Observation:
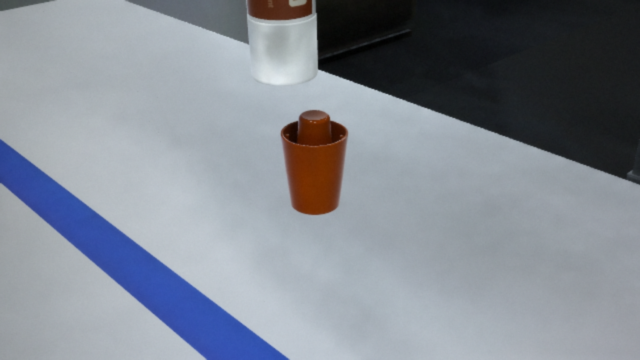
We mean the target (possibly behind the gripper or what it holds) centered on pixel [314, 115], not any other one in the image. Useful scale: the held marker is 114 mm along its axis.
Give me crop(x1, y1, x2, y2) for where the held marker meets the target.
crop(170, 0, 380, 210)
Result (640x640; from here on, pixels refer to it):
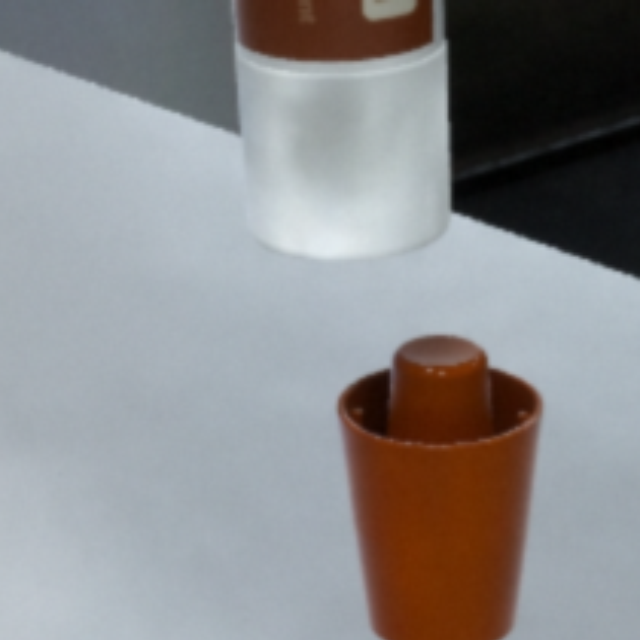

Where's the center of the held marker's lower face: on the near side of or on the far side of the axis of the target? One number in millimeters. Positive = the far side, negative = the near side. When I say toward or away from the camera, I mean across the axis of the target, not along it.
-2.6
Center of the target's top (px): (439,350)
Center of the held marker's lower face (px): (349,225)
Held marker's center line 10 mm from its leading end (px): (344,114)
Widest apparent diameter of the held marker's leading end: 202 px
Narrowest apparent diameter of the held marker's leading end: 74 px
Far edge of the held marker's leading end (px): (350,189)
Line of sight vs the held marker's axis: 69°
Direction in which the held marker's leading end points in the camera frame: [0.02, 0.87, 0.49]
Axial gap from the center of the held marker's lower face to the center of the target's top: 13.2 mm
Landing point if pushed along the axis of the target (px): (353,363)
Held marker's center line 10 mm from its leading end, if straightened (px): (346,114)
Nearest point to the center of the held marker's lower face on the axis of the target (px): (437,213)
